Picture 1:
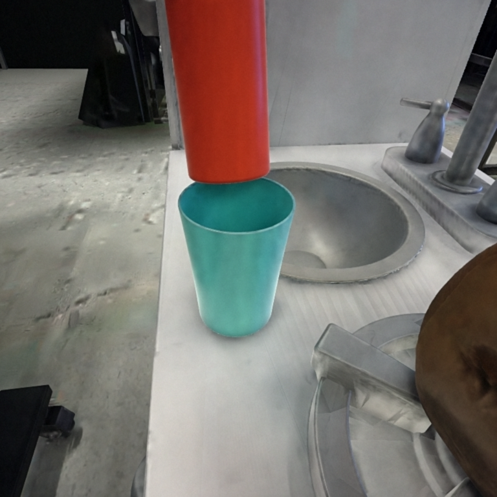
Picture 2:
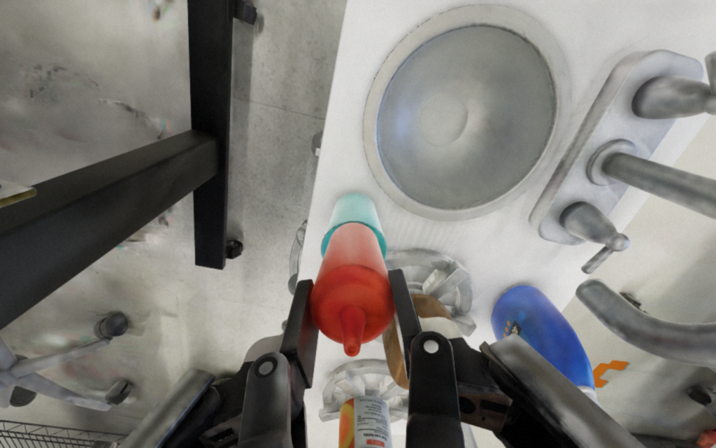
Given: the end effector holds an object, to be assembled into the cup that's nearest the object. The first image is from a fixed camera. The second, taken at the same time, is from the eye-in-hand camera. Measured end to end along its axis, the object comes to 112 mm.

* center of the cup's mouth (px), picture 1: (237,199)
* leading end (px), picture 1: (229,175)
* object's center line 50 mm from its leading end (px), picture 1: (218,37)
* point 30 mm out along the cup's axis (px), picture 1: (237,127)
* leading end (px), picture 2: (353,246)
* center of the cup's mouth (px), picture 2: (354,251)
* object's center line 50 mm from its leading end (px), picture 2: (353,273)
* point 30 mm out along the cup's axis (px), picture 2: (353,276)
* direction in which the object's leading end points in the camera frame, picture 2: [-0.01, -0.21, 0.98]
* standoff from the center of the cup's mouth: 7.1 mm
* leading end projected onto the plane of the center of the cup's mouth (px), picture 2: (353,240)
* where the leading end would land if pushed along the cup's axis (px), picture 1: (229,190)
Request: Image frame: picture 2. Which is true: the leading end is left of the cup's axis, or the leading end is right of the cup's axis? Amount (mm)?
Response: left, 0.4 mm
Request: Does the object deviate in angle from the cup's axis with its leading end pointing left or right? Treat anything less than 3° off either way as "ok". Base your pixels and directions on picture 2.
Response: ok
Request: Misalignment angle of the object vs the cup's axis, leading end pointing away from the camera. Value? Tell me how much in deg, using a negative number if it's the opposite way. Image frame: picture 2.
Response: +15
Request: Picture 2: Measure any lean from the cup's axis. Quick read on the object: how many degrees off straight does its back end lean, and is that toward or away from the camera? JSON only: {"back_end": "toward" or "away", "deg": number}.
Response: {"back_end": "toward", "deg": 15}
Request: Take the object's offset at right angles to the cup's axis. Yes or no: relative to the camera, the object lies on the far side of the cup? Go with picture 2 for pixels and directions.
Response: No
